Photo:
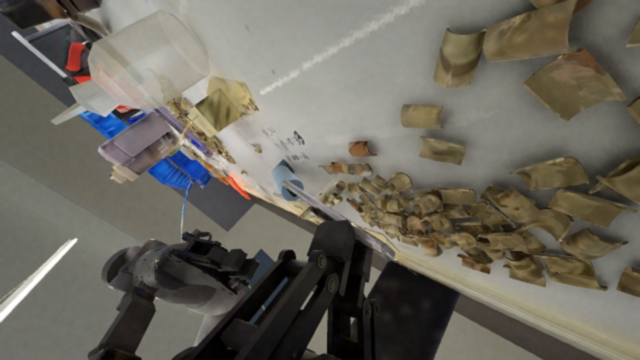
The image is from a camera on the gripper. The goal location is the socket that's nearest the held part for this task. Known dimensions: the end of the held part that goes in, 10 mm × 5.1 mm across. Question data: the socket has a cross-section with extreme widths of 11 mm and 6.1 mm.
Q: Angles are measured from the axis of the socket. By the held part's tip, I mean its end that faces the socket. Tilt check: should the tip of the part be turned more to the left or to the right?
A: right

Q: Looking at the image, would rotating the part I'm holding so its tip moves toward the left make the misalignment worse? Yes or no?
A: Yes

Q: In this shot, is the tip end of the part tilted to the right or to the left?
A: It's tilted to the left.

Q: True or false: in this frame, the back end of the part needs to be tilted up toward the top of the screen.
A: False

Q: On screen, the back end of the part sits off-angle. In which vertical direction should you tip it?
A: Down

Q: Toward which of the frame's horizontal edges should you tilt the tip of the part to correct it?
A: Toward the top edge

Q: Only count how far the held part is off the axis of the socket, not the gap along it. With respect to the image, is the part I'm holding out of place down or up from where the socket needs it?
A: up

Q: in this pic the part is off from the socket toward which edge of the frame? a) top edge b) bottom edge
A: a

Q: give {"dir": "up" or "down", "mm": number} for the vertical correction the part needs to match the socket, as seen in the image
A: {"dir": "down", "mm": 7.1}

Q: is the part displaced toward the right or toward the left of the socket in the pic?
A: toward the left
